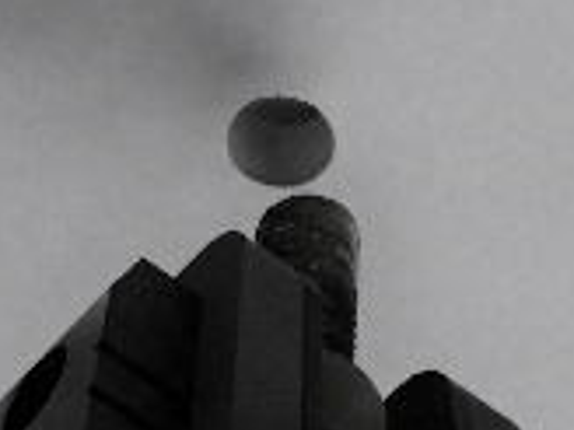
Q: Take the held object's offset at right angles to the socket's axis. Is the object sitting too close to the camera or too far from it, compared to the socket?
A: Too far

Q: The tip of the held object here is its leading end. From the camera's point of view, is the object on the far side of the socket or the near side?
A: The far side

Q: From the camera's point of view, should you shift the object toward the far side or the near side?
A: The near side

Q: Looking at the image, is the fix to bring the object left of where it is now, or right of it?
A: The fix is to bring it left.
